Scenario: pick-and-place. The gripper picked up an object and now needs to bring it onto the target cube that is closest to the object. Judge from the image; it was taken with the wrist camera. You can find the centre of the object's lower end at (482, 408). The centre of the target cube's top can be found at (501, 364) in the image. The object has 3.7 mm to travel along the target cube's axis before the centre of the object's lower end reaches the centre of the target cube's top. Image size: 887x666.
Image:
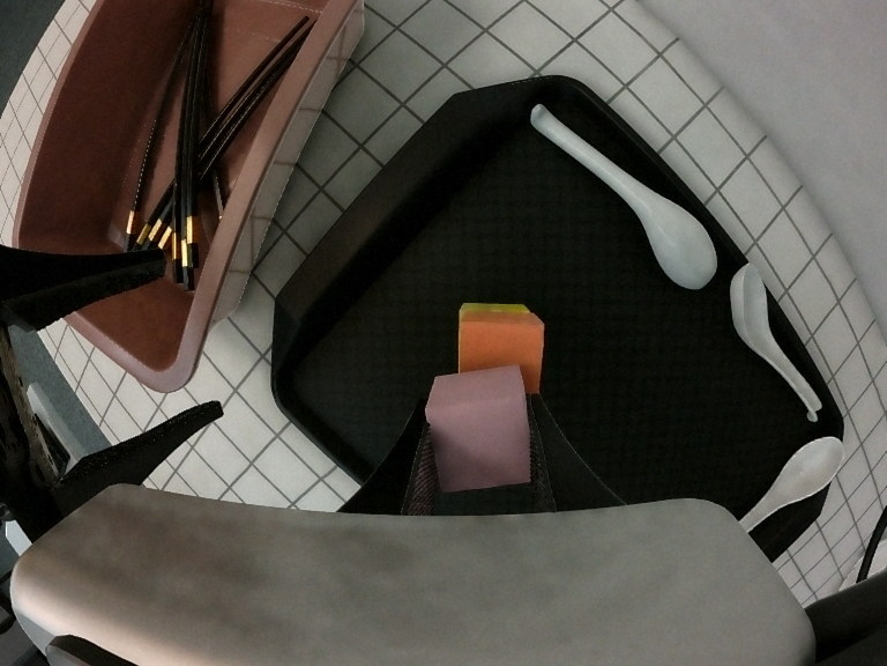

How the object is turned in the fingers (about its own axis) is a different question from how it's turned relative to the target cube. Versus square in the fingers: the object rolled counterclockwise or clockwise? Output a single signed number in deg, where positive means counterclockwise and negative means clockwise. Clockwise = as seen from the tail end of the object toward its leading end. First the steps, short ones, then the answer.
Across its leading end, its midline runs from (442, 413) to (523, 402)
Square in the fingers, that would run from (441, 409) to (523, 406)
So it's rolled about 6° counterclockwise
Answer: 6
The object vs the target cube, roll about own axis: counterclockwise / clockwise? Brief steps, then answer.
Across its leading end, its midline runs from (442, 413) to (523, 402)
Matched to the target cube, that would run from (441, 407) to (523, 409)
So it's rolled about 11° counterclockwise
Answer: counterclockwise
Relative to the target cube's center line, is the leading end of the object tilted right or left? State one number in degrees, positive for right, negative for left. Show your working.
Leading end at (482, 408)
30 mm back along its center line: (482, 442)
If it were straight, that would be at (481, 437)
The difference has a component of 0.9 px right
At about 2.88 px/mm, that's 0.9 / 2.88 = 0.3 mm
Its tail end leans asin(0.3 / 30) = 1° that way, so its leading end points left
Answer: -1
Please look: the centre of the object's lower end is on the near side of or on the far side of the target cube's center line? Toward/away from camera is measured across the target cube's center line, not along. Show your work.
Leading end at (482, 408), target cube at (501, 364)
Gap along the axis ≈ 3.7 mm
Pushed straight on, it lands at (482, 405)
Its miss has a component of 41.1 px to the far side
Scale that way ≈ 2.31 px/mm
Offset = 41.1 / 2.31 = 17.8 mm
Answer: far side
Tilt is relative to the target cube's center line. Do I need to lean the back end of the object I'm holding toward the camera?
Yes.
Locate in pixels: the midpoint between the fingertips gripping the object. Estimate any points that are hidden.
(480, 410)
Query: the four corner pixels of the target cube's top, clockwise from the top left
(459, 320), (545, 323), (539, 405), (458, 402)
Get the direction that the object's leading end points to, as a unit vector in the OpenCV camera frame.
[0.09, -0.23, 0.97]
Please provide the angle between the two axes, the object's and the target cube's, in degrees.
4 degrees
